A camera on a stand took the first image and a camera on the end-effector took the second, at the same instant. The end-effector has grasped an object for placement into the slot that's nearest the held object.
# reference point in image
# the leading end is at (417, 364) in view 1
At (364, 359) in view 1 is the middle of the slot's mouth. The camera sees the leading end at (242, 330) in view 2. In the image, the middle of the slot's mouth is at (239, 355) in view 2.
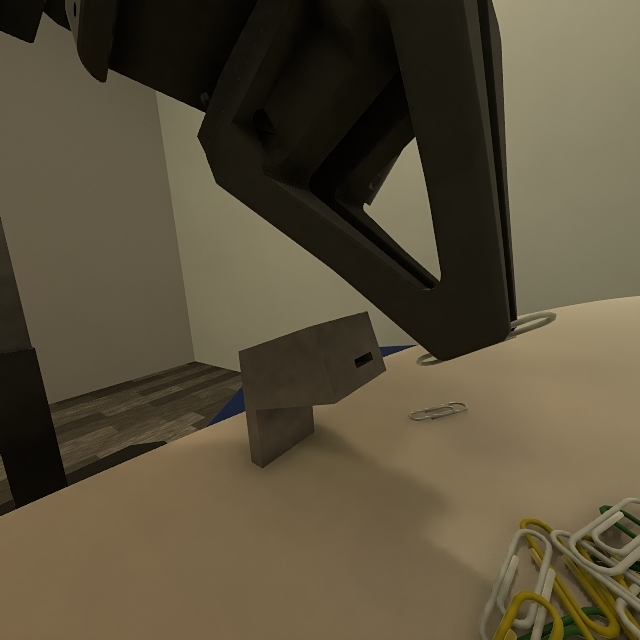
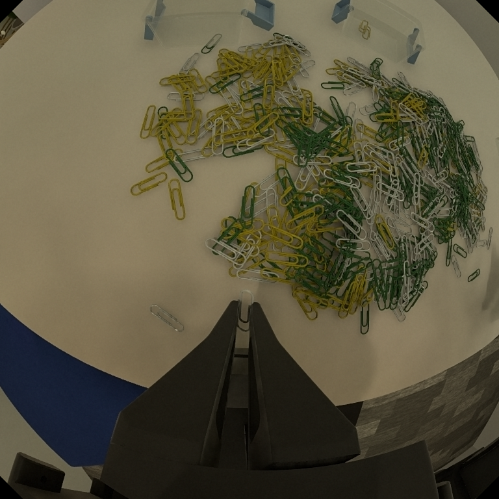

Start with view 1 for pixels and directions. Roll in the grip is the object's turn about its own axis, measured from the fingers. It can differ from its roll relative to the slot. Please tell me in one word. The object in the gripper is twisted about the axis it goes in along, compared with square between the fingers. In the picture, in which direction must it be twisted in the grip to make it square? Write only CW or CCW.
CCW
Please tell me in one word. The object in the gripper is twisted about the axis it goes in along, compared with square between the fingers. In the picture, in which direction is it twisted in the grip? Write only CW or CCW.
CW
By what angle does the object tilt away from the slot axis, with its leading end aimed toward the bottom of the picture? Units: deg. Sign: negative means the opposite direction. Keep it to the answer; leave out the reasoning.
10
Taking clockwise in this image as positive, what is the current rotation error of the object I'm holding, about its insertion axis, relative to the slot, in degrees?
+25°
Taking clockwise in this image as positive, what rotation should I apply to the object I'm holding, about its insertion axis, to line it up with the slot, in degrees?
-25°
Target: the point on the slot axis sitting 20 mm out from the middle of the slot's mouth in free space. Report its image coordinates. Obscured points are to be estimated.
(430, 346)
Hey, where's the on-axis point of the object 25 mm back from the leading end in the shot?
(531, 324)
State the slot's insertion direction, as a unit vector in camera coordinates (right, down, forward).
[-0.71, 0.26, 0.66]
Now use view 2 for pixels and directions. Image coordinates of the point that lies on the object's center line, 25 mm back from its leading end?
(245, 296)
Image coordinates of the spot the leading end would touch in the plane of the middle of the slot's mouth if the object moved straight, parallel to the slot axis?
(241, 351)
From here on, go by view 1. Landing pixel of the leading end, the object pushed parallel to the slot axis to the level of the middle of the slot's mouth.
(366, 372)
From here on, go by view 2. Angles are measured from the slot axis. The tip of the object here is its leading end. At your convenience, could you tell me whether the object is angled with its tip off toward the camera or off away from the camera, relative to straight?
Away
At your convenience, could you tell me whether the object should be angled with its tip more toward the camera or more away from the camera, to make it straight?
Toward
